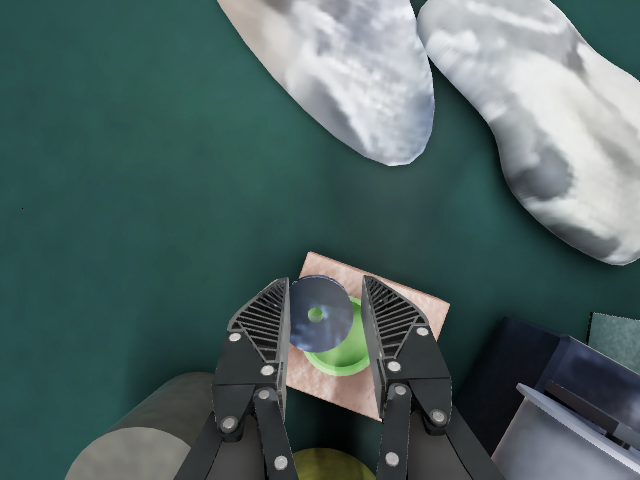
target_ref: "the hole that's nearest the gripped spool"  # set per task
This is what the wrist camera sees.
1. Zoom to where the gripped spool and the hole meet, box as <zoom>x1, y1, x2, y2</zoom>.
<zoom>140, 200, 380, 440</zoom>
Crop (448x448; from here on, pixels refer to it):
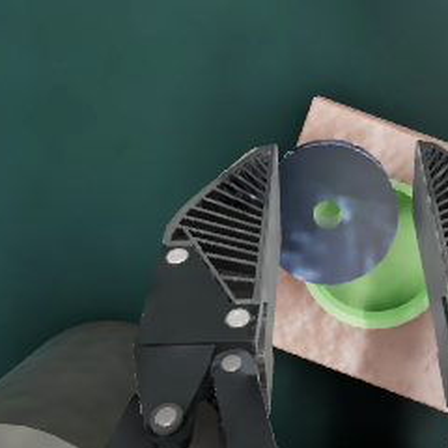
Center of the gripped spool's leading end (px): (329, 204)
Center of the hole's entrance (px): (374, 252)
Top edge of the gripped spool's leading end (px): (329, 138)
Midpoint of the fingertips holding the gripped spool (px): (327, 176)
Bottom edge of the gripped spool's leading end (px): (329, 270)
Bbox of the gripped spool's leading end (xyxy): [263, 138, 395, 270]
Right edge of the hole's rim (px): (441, 253)
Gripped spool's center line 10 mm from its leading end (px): (328, 211)
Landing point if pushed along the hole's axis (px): (330, 198)
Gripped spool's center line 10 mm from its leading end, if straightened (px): (327, 210)

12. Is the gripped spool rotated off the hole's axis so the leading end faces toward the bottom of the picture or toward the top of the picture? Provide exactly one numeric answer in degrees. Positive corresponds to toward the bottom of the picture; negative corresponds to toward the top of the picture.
-2

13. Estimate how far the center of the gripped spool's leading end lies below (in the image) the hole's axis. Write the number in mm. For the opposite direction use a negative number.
-18
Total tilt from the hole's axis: 2°
